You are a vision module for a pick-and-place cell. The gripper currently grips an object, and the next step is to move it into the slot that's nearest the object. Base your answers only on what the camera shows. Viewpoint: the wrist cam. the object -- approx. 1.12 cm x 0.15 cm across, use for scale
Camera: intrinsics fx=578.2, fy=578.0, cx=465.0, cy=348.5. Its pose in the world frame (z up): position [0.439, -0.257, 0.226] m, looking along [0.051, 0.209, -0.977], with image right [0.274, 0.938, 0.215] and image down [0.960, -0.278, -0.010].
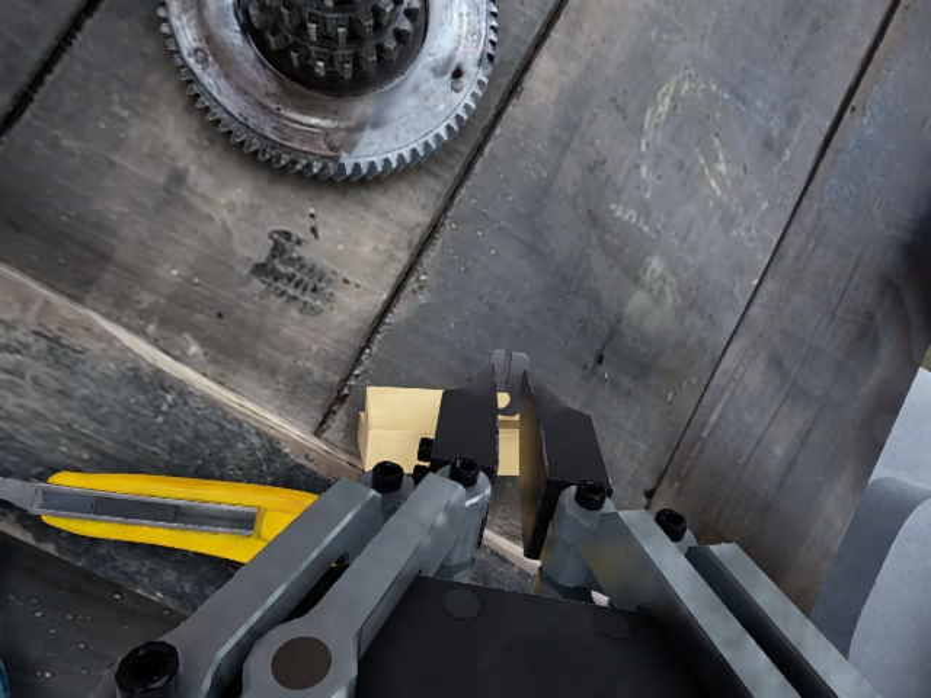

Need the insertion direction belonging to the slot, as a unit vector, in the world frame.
[0.87, -0.31, -0.39]

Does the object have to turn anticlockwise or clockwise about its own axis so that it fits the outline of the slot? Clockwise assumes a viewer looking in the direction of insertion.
anticlockwise

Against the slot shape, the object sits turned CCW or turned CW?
CW

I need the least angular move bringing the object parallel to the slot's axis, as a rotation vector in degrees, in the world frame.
[3, 5, 2]

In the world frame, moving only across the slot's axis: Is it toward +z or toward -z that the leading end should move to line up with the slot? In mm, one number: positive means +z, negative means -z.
0.1

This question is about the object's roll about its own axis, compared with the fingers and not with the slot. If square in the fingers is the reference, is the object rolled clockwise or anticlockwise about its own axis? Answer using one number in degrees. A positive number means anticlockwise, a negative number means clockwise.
0.0
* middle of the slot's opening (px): (500, 423)
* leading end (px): (499, 414)
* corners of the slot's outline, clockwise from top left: (474, 418), (523, 420), (527, 429), (477, 427)
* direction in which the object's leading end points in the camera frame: [-0.16, 0.95, 0.26]
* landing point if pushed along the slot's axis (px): (497, 423)
